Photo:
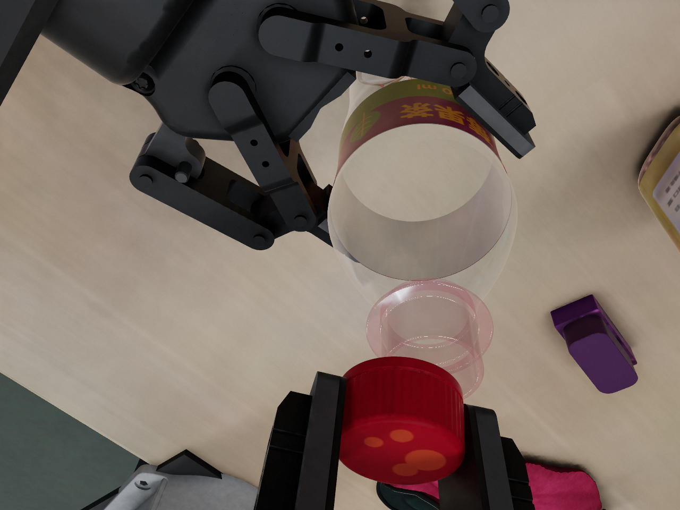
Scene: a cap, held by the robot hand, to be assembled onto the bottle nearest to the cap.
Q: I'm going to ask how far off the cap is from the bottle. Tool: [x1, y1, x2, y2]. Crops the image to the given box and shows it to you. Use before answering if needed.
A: [260, 250, 520, 510]
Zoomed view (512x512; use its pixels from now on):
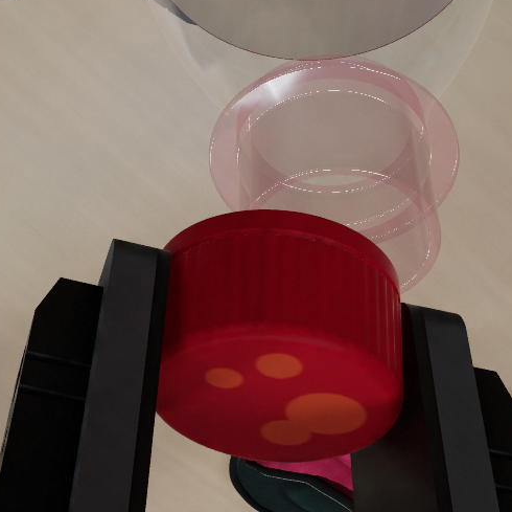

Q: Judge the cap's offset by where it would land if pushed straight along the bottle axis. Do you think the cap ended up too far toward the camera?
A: No

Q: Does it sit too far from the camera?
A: Yes.

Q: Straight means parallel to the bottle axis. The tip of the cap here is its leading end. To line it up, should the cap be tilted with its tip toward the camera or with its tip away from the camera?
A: Tilt it 7° with its tip away from the camera.

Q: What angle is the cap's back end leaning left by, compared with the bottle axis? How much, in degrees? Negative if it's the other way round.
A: 2

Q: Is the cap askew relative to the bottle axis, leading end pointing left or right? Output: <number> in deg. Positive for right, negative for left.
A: 2
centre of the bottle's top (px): (338, 243)
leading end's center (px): (275, 284)
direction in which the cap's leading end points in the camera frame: [0.11, -0.67, 0.73]
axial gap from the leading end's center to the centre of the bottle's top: 5.3 mm
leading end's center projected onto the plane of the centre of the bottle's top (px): (275, 251)
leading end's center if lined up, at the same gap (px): (340, 276)
